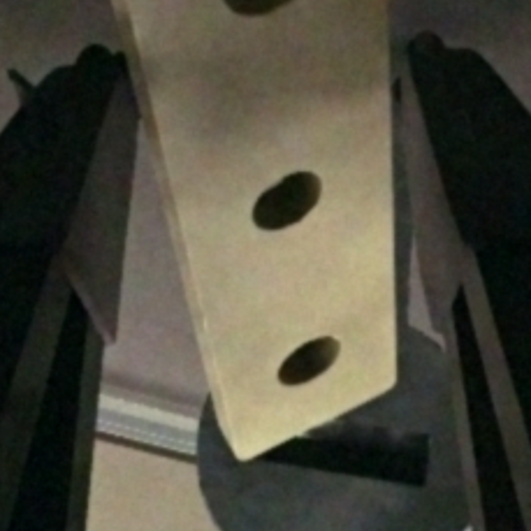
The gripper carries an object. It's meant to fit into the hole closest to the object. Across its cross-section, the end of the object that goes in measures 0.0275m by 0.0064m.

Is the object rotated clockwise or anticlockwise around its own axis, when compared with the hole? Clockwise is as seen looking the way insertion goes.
Anticlockwise
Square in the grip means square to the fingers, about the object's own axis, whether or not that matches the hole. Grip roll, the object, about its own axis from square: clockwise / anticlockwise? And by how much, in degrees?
26° anticlockwise
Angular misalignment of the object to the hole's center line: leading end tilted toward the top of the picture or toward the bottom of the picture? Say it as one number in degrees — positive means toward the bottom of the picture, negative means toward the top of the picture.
15
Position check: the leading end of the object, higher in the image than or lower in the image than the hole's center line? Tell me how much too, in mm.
0.7 mm lower
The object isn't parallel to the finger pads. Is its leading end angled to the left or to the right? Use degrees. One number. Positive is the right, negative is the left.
2
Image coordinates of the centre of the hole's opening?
(340, 446)
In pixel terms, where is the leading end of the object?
(310, 409)
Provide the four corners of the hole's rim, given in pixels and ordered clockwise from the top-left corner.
(260, 407), (431, 434), (424, 487), (250, 458)
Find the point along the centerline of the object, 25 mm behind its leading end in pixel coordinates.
(300, 319)
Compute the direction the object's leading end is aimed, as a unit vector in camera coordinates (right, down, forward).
[0.08, 0.65, 0.76]
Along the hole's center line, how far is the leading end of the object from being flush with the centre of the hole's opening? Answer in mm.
Unclear from nearly end-on: probably 10 to 34 mm. A look from the side would settle it.
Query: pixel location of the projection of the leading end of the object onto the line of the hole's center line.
(334, 403)
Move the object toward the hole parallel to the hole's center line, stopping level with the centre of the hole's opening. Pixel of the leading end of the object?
(320, 451)
